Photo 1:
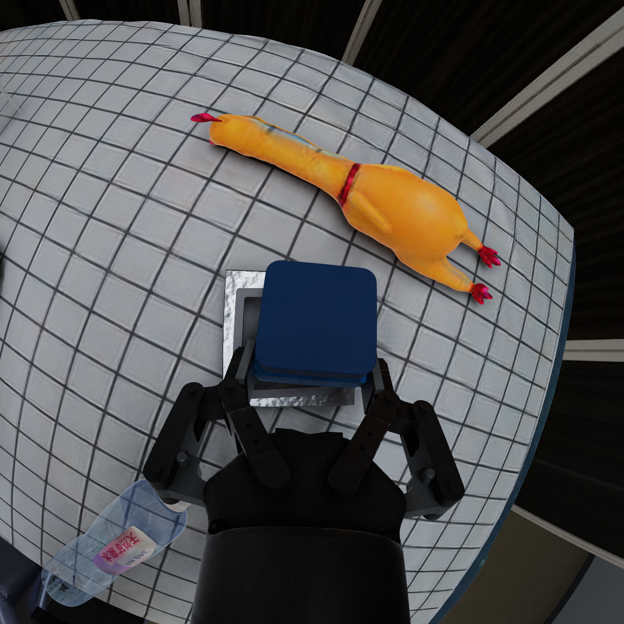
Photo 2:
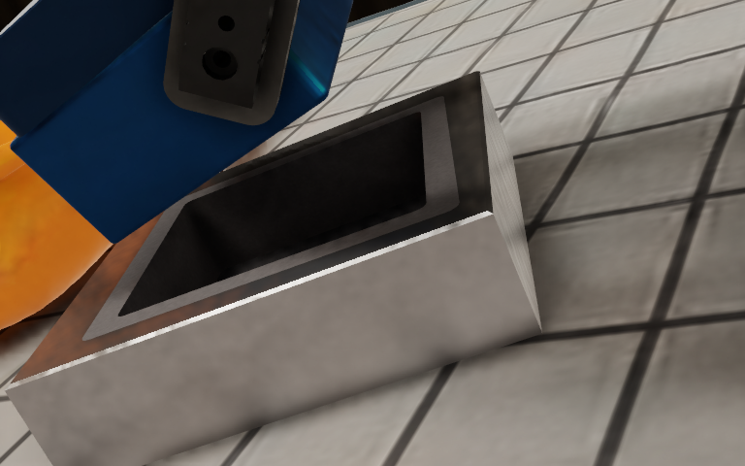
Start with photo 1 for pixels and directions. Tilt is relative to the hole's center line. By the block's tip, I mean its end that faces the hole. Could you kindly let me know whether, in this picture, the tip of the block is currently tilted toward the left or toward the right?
The tip is tilted toward the right.
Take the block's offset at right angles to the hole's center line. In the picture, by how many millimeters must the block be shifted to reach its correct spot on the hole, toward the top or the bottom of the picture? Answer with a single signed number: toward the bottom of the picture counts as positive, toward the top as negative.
+4 mm
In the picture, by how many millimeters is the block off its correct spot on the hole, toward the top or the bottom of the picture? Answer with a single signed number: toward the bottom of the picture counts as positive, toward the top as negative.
-4 mm
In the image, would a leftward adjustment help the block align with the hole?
Yes
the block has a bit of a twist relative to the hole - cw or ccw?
cw
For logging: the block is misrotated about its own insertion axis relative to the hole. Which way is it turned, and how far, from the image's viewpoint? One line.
clockwise 8 degrees
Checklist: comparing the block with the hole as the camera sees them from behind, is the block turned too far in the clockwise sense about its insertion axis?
Yes
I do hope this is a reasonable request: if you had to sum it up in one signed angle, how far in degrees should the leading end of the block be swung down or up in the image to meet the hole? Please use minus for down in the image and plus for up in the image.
+15°
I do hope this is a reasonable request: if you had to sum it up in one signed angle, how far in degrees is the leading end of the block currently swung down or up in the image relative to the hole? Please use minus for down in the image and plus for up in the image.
-15°
